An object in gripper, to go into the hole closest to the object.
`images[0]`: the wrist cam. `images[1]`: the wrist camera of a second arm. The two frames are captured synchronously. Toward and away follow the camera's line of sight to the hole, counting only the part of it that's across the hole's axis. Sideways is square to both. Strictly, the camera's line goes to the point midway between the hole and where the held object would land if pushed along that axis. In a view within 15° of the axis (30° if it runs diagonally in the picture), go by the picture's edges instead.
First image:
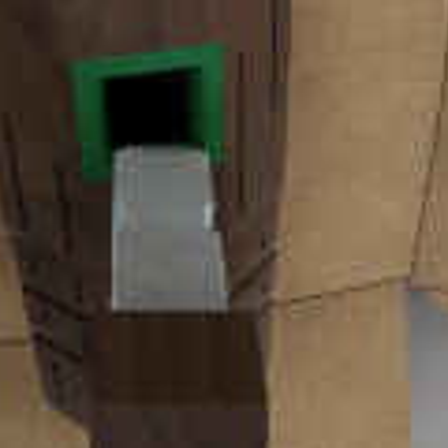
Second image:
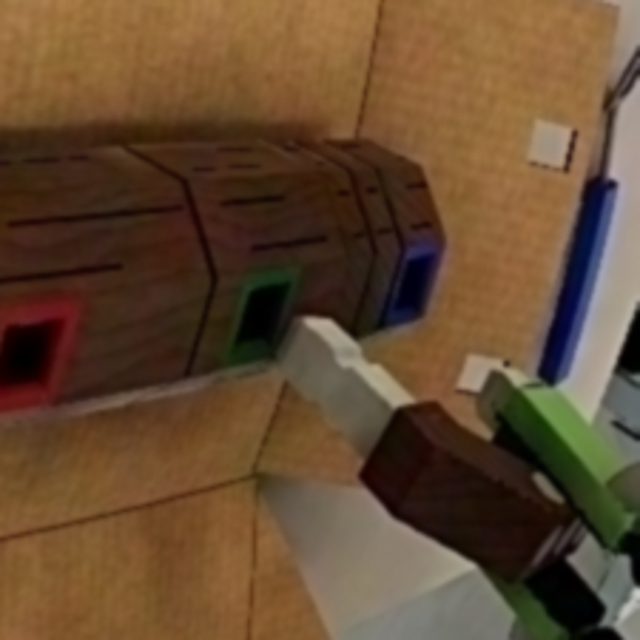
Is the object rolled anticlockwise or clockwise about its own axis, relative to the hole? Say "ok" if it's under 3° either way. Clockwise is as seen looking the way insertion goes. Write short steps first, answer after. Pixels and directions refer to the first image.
Across its leading end, its midline runs from (121, 170) to (194, 171)
Matched to the hole, that would run from (121, 173) to (194, 168)
So it's rolled about 6° clockwise
=> Clockwise
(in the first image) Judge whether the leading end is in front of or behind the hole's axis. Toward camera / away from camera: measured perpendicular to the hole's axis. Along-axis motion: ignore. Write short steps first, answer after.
The first image: leading end at (157, 171), hole at (151, 115)
The second image: leading end at (294, 335), hole at (261, 318)
Let g be the gap along the axis, d the offset away from the first image's camera, and s the offset to the right in the first image
s ≈ -1.2 mm
In the first image it looks 7.6 mm out along the axis: 0.57 g + 0.82 d + 0.01 s = 7.6
In the second image it looks 8.5 mm out along the axis: 0.85 g + 0.44 d - 0.29 s = 8.5
Solving: g = 7.5 mm, d = 4.1 mm
=> Behind
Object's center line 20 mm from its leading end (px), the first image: (163, 273)
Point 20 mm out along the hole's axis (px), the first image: (177, 204)
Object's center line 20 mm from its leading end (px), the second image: (354, 393)
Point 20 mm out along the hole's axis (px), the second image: (324, 363)
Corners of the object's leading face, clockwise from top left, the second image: (293, 314), (316, 313), (295, 355), (272, 356)
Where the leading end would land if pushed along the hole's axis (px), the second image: (271, 318)
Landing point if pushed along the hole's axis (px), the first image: (149, 139)
